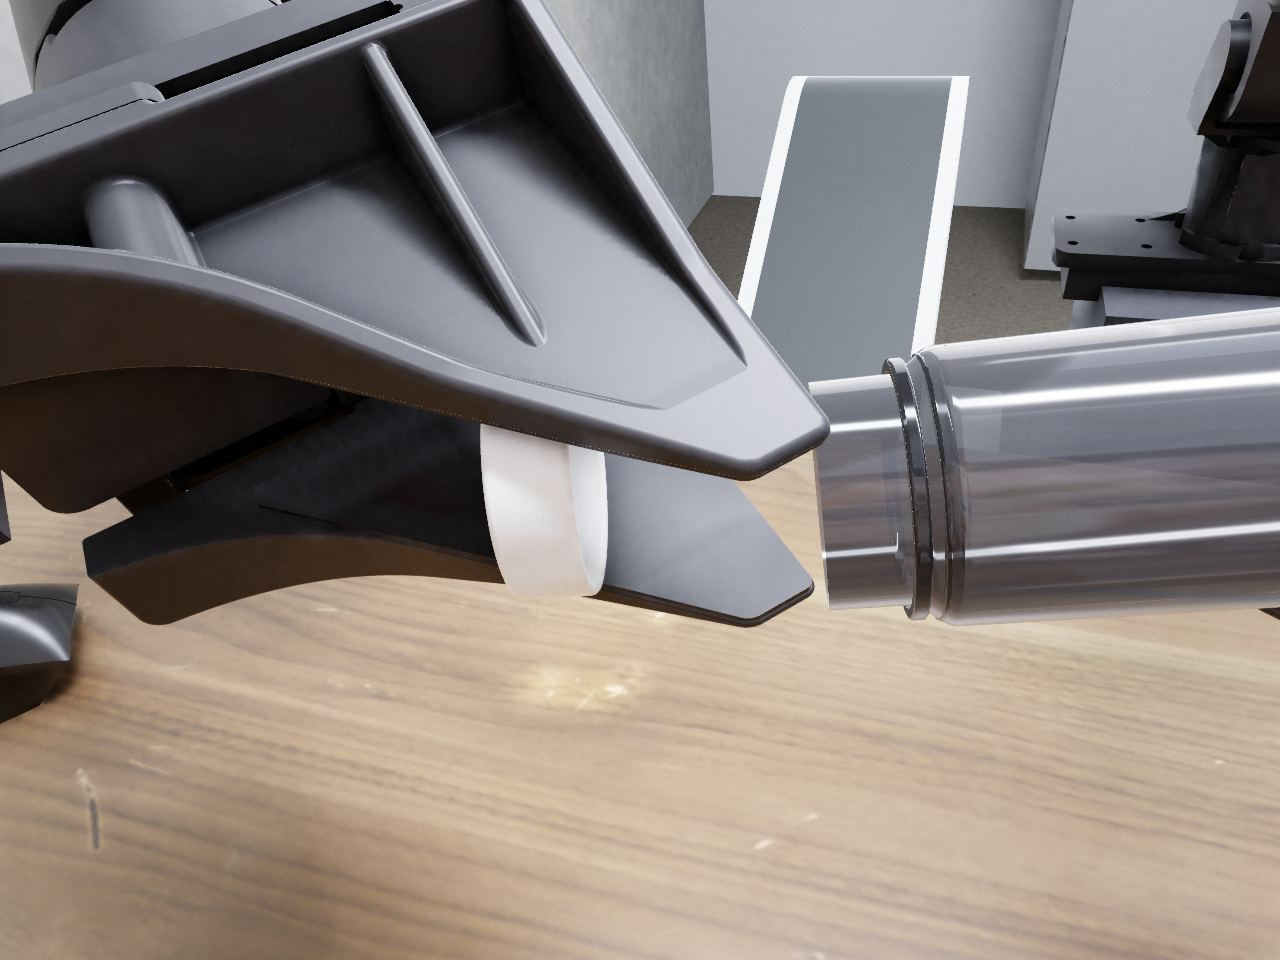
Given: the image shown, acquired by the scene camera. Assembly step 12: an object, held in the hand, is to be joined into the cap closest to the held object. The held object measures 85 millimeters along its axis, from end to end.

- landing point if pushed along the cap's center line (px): (587, 513)
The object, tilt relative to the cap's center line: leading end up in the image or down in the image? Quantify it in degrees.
1 deg down
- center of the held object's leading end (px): (818, 495)
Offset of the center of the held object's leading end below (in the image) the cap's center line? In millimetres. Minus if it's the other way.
6.2
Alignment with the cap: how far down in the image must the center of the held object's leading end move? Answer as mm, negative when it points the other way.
-6.2
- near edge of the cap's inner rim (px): (570, 466)
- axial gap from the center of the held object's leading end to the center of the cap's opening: 31.0 mm
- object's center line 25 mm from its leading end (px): (1016, 479)
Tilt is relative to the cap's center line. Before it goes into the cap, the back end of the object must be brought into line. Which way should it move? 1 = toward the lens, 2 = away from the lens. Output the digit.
2
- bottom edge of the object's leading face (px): (828, 609)
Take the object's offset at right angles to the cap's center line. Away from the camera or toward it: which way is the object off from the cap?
toward
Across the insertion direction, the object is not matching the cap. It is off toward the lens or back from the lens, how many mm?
Toward the lens, 4.8 mm.
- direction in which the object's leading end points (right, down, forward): [-0.98, 0.09, 0.17]
